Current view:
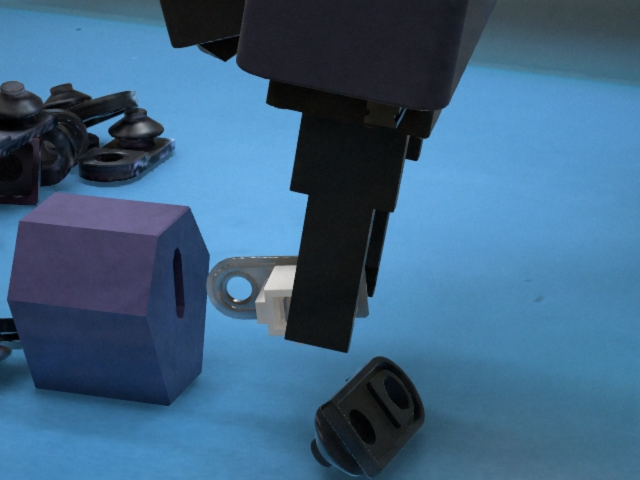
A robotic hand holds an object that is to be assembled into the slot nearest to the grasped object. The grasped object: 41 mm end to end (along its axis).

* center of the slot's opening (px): (178, 284)
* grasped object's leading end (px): (206, 289)
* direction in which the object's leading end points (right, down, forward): [-0.98, 0.02, 0.20]
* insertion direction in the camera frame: [-0.93, -0.10, 0.35]
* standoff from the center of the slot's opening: 8 mm
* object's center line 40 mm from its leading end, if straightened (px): (355, 306)
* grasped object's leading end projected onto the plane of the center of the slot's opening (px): (178, 285)
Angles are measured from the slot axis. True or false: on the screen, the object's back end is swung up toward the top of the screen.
True
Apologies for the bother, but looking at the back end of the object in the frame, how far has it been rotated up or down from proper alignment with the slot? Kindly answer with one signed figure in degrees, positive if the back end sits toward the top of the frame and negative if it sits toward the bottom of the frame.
+8°
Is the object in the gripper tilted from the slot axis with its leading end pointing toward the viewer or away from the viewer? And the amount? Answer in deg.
toward, 9°
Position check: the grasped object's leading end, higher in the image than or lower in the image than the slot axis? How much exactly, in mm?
0 mm
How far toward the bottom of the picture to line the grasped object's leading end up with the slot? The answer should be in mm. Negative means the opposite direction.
0
